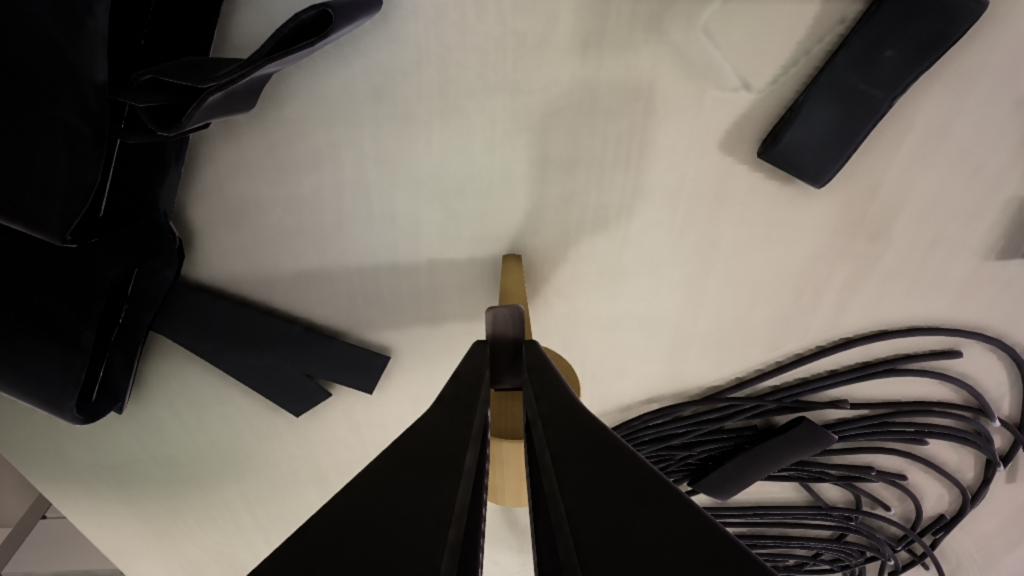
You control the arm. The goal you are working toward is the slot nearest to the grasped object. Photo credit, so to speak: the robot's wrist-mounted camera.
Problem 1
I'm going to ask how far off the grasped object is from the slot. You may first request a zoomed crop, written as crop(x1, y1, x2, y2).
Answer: crop(400, 270, 630, 500)
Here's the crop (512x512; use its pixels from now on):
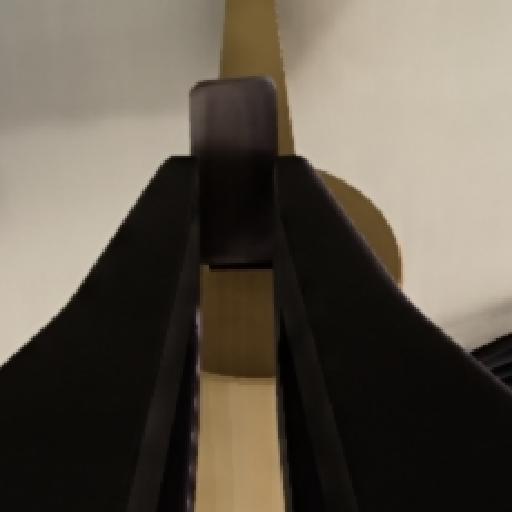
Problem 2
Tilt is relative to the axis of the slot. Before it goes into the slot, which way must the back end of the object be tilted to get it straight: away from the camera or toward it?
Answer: The back end must be tilted 17° toward the camera.
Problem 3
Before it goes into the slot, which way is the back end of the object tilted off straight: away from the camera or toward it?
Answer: The back end is tilted 17° away from the camera.
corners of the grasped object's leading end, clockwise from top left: (191, 258), (280, 253), (281, 261), (191, 265)
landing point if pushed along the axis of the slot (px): (238, 323)
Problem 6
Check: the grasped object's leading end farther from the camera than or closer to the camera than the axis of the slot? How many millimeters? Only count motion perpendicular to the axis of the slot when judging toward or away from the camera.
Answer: closer, 9.3 mm
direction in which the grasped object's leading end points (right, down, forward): [0.03, 0.93, 0.36]
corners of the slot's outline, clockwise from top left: (208, 248), (305, 246), (306, 268), (207, 270)
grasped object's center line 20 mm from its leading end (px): (230, 81)
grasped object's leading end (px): (236, 259)
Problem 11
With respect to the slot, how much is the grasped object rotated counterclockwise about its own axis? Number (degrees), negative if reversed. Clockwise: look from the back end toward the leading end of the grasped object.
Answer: +2
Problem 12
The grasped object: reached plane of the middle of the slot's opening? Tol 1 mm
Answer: no
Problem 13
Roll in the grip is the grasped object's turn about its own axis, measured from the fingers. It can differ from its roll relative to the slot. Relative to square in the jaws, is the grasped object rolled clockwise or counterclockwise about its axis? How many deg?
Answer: counterclockwise, 2°
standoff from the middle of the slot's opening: 10.2 mm
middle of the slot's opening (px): (256, 258)
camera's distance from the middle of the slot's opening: 13.5 cm
